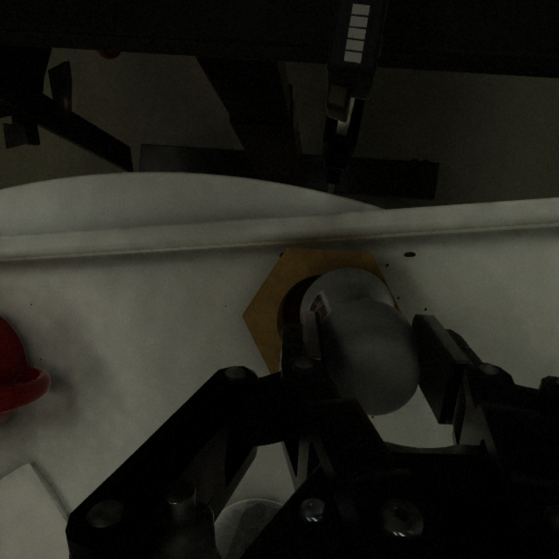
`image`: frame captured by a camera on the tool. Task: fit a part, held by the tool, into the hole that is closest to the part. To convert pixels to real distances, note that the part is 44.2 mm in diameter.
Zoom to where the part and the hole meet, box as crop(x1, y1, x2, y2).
crop(220, 140, 500, 420)
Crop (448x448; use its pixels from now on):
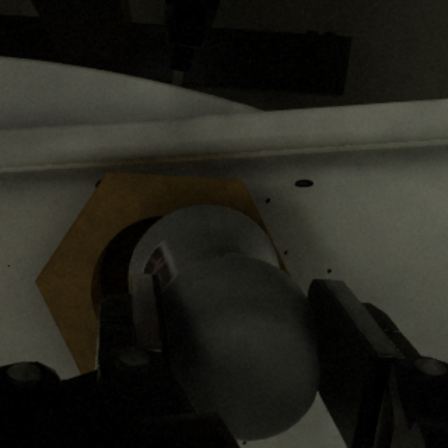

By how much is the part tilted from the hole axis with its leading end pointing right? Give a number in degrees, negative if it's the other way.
-5.4

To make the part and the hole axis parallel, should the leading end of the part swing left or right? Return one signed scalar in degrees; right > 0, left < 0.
+5.4

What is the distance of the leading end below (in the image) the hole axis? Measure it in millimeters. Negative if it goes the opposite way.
-5.3

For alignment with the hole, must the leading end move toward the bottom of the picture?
yes

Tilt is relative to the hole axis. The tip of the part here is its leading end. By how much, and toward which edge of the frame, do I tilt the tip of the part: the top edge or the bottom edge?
10.6° toward the bottom edge

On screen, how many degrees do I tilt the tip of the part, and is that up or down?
10.6°, down
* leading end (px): [202, 276]
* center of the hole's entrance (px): [166, 291]
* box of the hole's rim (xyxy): [91, 215, 243, 365]
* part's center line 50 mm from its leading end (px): [234, 343]
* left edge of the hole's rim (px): [91, 290]
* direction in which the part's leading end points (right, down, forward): [0.00, -0.23, 0.97]
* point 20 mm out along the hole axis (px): [166, 301]

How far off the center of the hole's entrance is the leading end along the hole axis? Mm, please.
Hard to tell when looking along the axis: about 2 to 25 mm. A look from the side would settle it.
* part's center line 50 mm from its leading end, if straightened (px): [214, 304]
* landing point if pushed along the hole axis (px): [201, 274]
